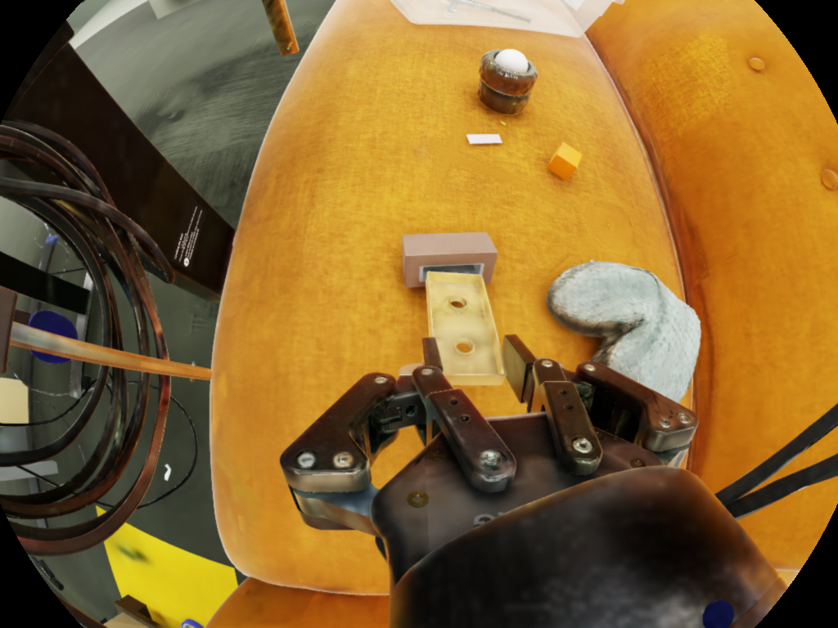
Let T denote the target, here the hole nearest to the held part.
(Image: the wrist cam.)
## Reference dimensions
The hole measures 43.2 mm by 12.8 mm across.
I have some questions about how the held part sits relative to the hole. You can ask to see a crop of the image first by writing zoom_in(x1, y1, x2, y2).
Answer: zoom_in(390, 210, 570, 390)
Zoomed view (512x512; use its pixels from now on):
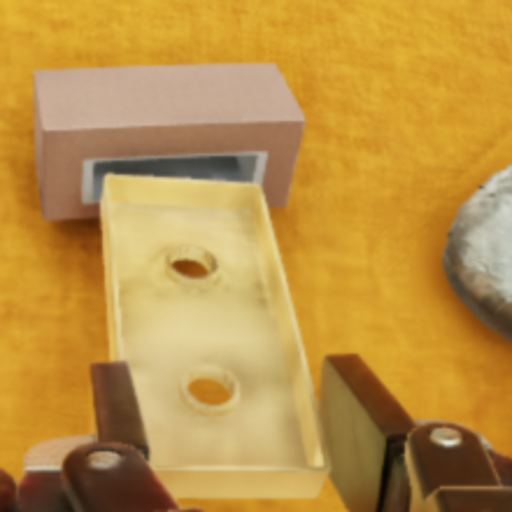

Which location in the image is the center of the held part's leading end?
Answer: (180, 192)

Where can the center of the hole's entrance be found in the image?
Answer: (175, 177)

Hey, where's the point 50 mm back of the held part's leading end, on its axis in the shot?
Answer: (204, 338)

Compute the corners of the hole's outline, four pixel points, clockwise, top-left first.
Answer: (93, 161), (258, 154), (250, 192), (91, 201)

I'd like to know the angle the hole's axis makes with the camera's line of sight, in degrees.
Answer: 40°

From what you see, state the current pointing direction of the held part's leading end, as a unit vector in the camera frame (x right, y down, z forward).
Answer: [-0.02, -0.70, 0.71]

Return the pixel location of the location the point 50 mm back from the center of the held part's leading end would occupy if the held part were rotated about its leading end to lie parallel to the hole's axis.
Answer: (228, 341)

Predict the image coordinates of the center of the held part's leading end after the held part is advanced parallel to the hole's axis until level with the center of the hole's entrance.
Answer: (174, 172)

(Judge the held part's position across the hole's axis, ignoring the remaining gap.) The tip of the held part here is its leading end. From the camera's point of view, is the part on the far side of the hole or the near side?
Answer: The near side

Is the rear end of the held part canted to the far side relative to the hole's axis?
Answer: No

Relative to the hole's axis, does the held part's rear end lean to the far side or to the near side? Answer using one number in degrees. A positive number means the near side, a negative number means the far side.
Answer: 3

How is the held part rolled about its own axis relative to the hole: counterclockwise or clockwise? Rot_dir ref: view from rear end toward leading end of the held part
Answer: Clockwise

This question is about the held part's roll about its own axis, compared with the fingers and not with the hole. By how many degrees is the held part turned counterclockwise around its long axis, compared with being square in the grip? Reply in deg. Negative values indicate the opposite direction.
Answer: -4
